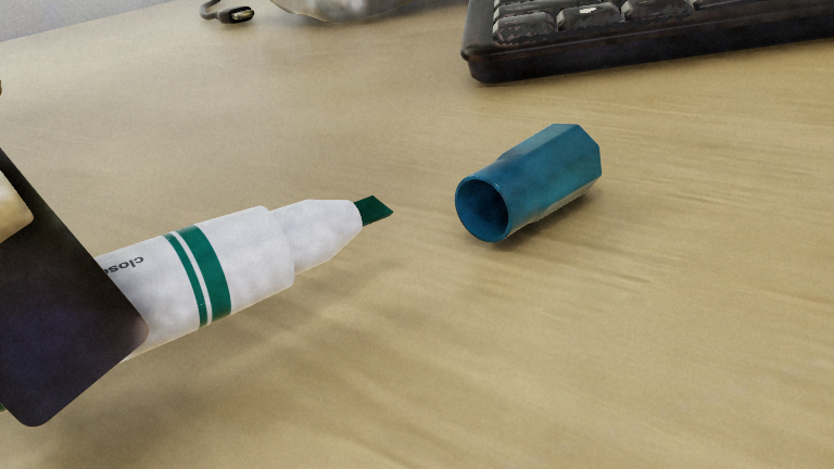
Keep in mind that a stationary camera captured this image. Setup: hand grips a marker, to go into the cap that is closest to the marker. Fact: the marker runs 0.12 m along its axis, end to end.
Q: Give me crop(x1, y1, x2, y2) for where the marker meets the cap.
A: crop(300, 0, 640, 340)
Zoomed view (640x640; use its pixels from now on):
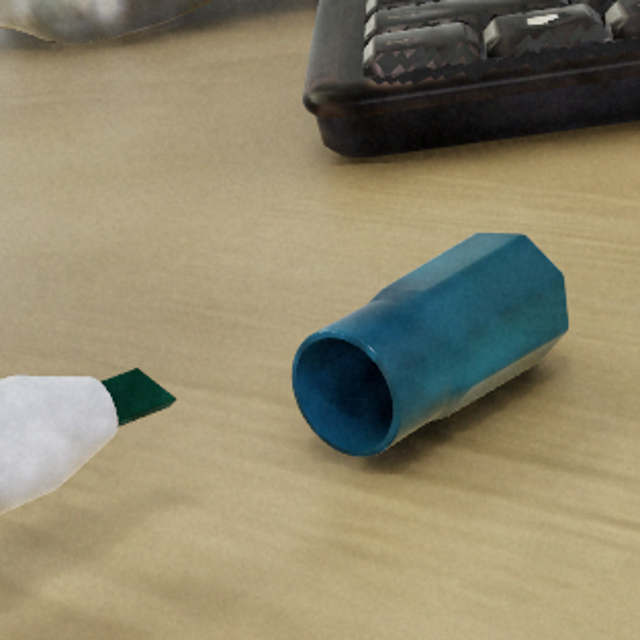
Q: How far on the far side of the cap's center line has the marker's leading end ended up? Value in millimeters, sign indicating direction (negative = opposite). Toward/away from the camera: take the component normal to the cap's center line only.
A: 7
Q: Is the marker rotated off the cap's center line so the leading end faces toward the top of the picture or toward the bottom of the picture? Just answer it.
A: Down
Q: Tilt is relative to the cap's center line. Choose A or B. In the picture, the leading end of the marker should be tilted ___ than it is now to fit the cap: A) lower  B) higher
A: B
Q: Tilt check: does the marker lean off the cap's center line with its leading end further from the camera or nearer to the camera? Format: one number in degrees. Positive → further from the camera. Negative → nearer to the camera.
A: -12
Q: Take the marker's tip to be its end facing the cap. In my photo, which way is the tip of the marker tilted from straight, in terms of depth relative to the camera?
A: Toward the camera
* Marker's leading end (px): (167, 391)
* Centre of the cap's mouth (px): (343, 395)
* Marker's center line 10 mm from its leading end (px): (84, 423)
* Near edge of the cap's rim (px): (383, 374)
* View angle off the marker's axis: 63°
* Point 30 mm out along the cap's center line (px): (149, 509)
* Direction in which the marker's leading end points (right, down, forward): [0.81, -0.33, 0.47]
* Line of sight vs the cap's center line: 45°
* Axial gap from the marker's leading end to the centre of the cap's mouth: 16 mm
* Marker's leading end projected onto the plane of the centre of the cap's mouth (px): (264, 340)
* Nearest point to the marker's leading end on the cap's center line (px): (248, 451)
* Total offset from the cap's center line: 11 mm
